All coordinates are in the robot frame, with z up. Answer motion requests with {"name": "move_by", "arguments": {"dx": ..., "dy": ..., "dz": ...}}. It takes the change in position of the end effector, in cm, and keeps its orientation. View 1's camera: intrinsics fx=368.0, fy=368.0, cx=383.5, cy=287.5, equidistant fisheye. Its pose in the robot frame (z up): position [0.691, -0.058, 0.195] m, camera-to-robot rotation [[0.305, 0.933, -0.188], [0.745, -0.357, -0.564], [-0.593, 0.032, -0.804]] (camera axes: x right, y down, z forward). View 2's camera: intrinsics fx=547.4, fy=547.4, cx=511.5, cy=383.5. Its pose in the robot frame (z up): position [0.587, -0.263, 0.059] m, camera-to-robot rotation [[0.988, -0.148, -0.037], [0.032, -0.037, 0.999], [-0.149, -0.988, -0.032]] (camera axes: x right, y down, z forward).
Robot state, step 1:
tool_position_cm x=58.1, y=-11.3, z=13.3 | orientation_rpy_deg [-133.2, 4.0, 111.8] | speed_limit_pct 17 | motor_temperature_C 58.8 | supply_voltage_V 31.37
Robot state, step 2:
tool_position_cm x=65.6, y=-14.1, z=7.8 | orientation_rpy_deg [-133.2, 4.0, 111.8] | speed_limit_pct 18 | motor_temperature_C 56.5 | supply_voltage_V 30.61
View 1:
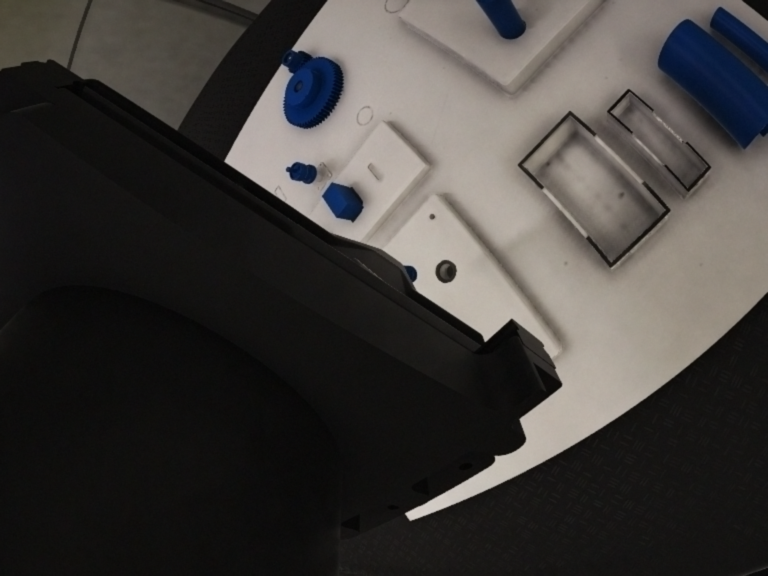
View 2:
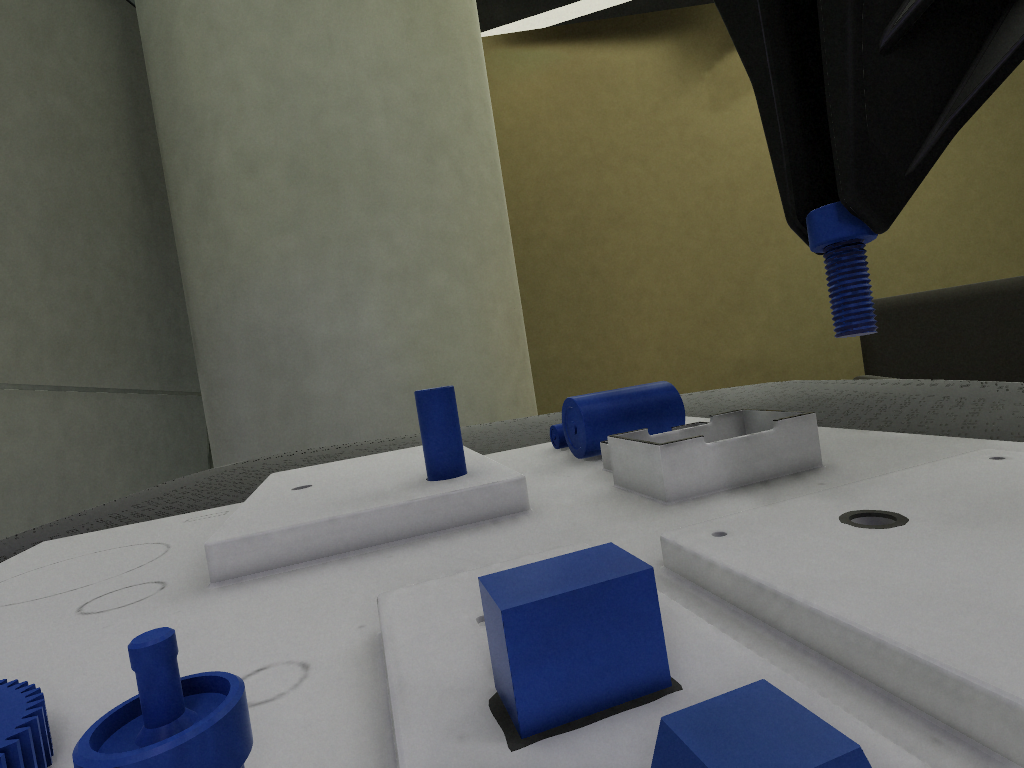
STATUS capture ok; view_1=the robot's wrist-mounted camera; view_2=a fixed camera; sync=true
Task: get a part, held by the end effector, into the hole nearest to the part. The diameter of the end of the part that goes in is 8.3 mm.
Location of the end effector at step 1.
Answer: x=58.1, y=-11.3, z=13.3
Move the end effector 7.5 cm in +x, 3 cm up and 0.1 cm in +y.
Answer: {"name": "move_by", "arguments": {"dx": 7.5, "dy": 0.1, "dz": 3.0}}
